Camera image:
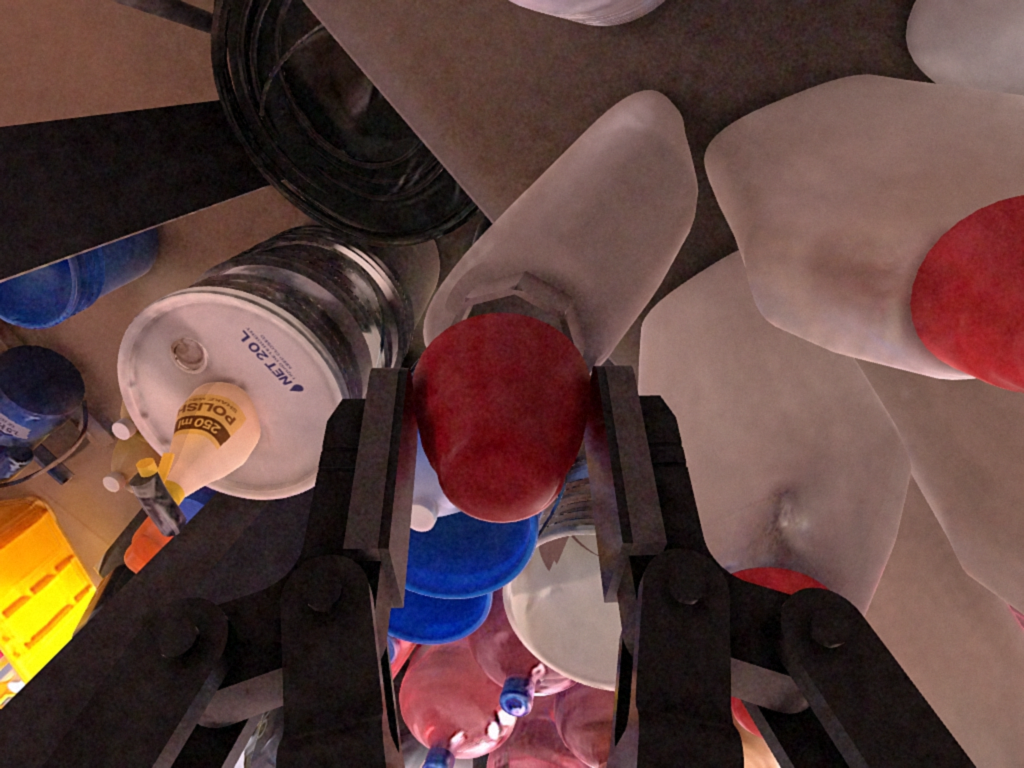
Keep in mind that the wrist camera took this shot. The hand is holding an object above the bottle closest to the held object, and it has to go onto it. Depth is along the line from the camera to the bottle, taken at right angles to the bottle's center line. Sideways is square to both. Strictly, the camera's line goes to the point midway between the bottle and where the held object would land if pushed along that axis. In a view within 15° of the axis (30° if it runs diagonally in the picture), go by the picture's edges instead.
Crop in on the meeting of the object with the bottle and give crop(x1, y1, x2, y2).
crop(340, 180, 630, 470)
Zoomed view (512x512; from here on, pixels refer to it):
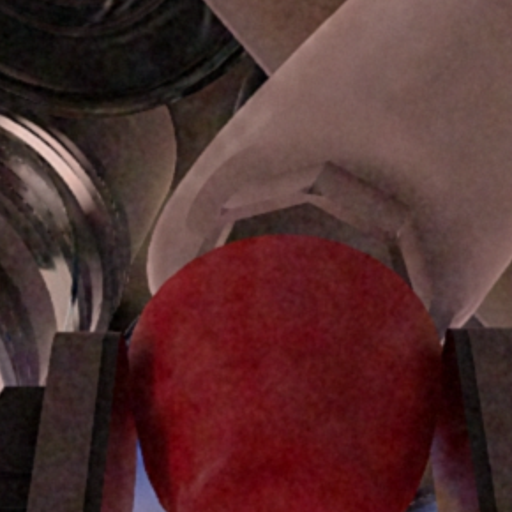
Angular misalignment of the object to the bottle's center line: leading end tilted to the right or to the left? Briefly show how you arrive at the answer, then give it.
Leading end at [285, 376]
20 mm back along its center line: [285, 478]
If it were straight, that would be at [243, 467]
The difference has a component of 42.9 px to the right
At about 10.35 px/mm, that's 42.9 / 10.35 = 4.1 mm
Its tail end leans asin(4.1 / 20) = 12° that way, so its leading end points to the left
So: Left
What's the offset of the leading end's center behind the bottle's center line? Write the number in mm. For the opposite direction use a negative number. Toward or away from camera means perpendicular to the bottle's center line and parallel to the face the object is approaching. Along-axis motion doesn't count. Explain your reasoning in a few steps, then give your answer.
Leading end at [285, 376], bottle at [298, 307]
Gap along the axis ≈ 8.2 mm
Pushed straight on, it lands at [300, 345]
Its miss has a component of 33.8 px away from the viewer
Scale that way ≈ 7.72 px/mm
Offset = 33.8 / 7.72 = 4.4 mm
So: 4.4
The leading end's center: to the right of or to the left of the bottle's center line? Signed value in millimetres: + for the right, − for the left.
2.1
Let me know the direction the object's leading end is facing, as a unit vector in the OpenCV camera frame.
[-0.01, -0.48, 0.88]
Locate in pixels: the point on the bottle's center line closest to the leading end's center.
[284, 337]
